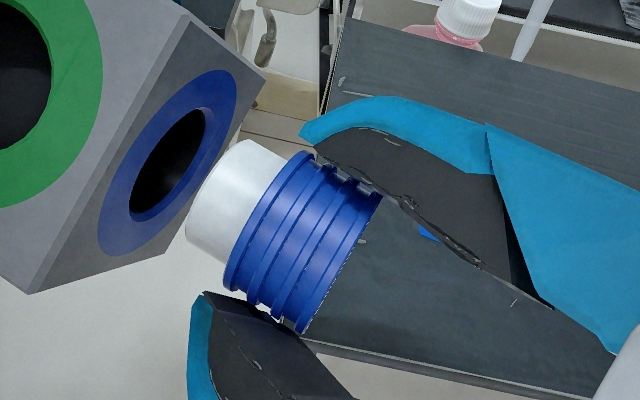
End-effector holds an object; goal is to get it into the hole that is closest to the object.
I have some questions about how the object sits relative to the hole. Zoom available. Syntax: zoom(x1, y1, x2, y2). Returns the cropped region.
zoom(60, 10, 410, 360)
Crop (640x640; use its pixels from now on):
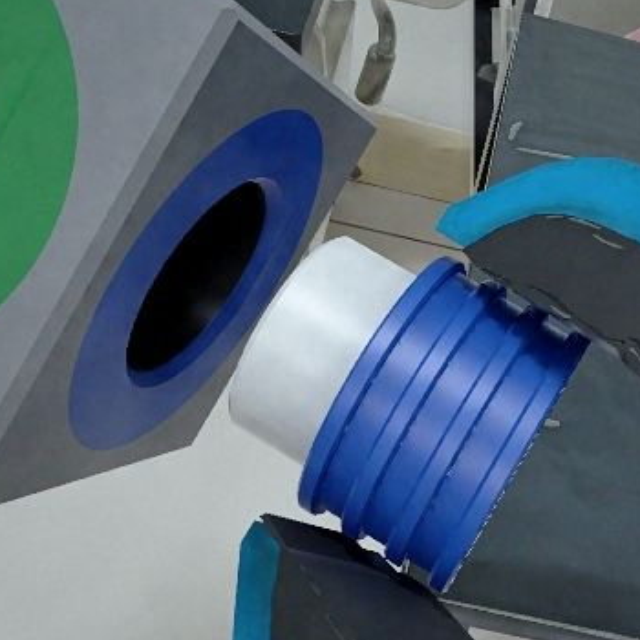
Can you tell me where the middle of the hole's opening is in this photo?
(208, 284)
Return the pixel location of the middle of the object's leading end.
(289, 329)
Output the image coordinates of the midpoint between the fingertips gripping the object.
(418, 402)
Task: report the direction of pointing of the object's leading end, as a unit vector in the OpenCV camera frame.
[-0.86, -0.50, 0.10]
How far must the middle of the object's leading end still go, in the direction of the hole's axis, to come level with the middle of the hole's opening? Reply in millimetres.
13.9 mm
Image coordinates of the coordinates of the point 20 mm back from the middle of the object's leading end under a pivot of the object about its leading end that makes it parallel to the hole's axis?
(403, 401)
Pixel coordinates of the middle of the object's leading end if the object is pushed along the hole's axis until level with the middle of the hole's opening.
(212, 279)
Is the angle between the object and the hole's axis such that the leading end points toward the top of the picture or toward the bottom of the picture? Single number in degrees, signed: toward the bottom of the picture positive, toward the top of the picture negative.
2
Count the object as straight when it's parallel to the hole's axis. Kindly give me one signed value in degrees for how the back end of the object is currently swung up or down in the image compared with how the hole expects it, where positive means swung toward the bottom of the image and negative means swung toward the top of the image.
-2°
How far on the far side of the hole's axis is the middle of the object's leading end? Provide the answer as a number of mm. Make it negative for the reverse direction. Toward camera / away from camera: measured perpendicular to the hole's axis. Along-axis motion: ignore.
0.2
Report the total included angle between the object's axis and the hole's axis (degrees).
2
